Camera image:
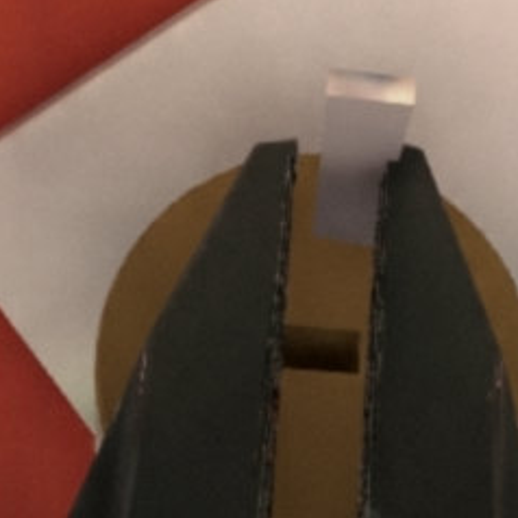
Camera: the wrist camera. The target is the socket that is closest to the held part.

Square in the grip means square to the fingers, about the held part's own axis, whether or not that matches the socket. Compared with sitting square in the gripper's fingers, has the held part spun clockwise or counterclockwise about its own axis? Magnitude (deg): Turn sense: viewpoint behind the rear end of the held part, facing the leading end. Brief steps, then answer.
Across its leading end, its midline runs from [320, 231] to [374, 236]
Square in the fingers, that would run from [319, 232] to [374, 235]
So it's rolled about 1° clockwise
=> clockwise, 1 degree
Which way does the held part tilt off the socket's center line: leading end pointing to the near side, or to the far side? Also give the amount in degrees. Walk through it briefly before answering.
If it were straight, the held part would be seen about 28° from end-on
It's seen about 18° from end-on
Its rear end leans 28 - 18 = 10° to the near side, so its leading end points to the far side
=> far side, 10 degrees
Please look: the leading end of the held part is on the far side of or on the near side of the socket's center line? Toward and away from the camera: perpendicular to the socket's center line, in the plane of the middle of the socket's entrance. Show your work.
Leading end at [347, 233], socket at [319, 349]
Gap along the axis ≈ 32.4 mm
Pushed straight in, it lands at [311, 389]
Its miss has a component of 40.9 px to the near side
Scale that way ≈ 9.99 px/mm
Offset = 40.9 / 9.99 = 4.1 mm
=> near side
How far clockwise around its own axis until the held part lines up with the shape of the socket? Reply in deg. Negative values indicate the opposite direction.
-1
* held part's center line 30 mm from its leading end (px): [377, 92]
